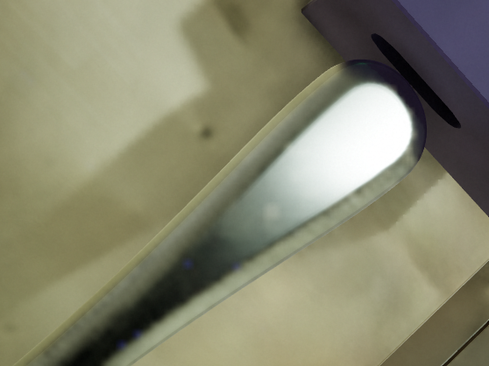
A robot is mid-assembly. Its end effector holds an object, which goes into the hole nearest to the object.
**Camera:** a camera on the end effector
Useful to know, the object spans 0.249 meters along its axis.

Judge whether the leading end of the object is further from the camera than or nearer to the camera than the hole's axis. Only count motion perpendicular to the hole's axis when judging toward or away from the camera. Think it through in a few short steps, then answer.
Leading end at (409, 88), hole at (416, 81)
Gap along the axis ≈ 3.1 mm
Pushed straight in, it lands at (421, 77)
Its miss has a component of 6.8 px nearer to the camera
Scale that way ≈ 1.83 px/mm
Offset = 6.8 / 1.83 = 3.7 mm
So: Nearer
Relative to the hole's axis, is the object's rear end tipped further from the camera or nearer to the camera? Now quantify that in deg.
Nearer, 11°
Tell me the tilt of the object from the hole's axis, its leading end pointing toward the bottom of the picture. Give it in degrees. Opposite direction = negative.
5
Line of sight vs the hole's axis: 70°
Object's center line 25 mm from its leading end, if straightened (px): (316, 179)
